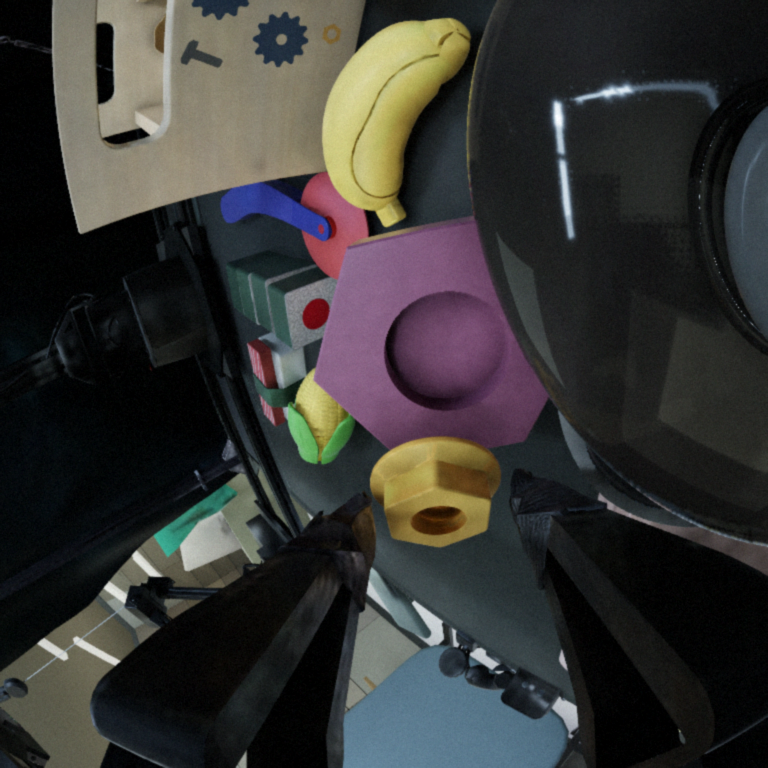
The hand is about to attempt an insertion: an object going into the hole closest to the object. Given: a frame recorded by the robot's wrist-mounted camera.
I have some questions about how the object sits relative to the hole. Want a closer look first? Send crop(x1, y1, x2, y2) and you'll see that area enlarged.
crop(210, 150, 600, 540)
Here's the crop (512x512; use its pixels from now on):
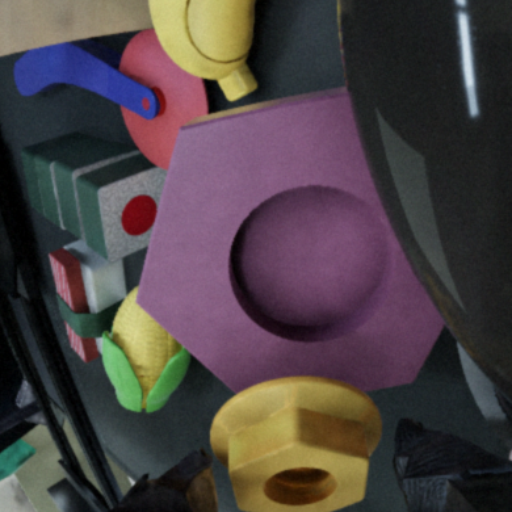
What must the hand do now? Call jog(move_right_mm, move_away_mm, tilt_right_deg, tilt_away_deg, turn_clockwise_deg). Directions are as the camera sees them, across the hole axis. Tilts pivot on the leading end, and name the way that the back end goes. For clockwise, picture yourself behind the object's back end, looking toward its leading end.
jog(8.1, -25.4, 0, -12, 0)
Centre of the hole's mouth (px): (313, 268)
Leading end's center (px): (296, 433)
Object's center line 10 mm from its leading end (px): (299, 474)
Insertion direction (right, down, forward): [0.06, -0.44, 0.89]
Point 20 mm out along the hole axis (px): (323, 310)
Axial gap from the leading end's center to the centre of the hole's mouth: 22.5 mm
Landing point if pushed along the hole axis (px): (291, 371)
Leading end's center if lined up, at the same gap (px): (324, 317)
